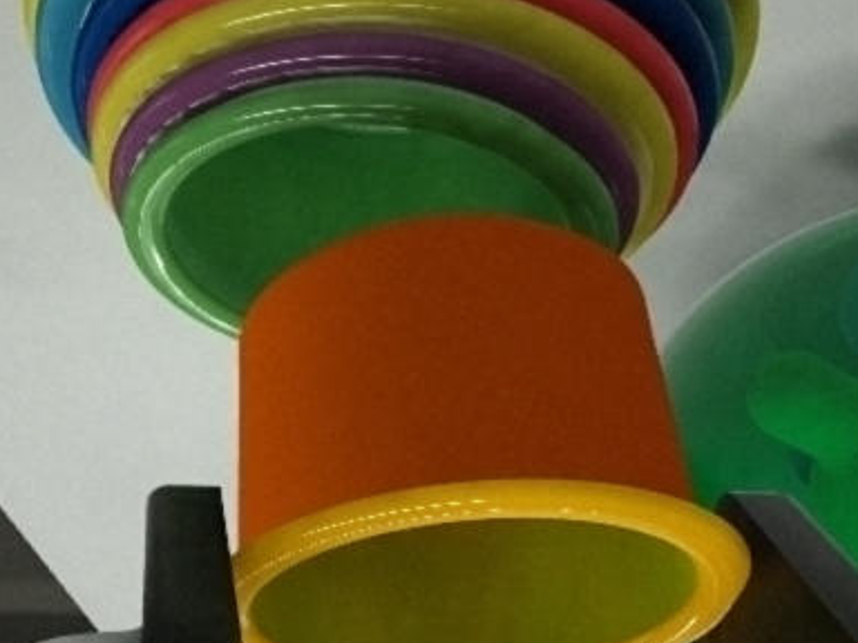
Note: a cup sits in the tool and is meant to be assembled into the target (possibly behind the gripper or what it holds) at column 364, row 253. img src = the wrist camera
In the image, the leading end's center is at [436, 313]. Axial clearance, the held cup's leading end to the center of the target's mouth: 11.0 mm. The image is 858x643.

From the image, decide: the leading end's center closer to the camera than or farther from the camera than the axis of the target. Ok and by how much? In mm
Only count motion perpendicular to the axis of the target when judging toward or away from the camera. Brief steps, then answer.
Leading end at [436, 313], target at [364, 253]
Gap along the axis ≈ 11.0 mm
Pushed straight in, it lands at [440, 226]
Its miss has a component of 30.5 px closer to the camera
Scale that way ≈ 5.01 px/mm
Offset = 30.5 / 5.01 = 6.1 mm
Answer: 6.1 mm closer

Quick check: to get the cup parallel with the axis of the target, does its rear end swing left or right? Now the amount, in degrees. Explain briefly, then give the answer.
Leading end at [436, 313]
30 mm back along its center line: [467, 578]
If it were straight, that would be at [423, 578]
The difference has a component of 43.8 px right
At about 10.5 px/mm, that's 43.8 / 10.5 = 4.2 mm
Its rear end leans asin(4.2 / 30) = 8° that way, so its leading end points left
Answer: 8° left

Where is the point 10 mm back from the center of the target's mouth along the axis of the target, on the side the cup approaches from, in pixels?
[358, 329]

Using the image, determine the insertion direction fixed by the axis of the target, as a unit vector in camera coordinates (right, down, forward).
[0.12, -0.87, 0.47]

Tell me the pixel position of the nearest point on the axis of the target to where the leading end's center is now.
[357, 338]
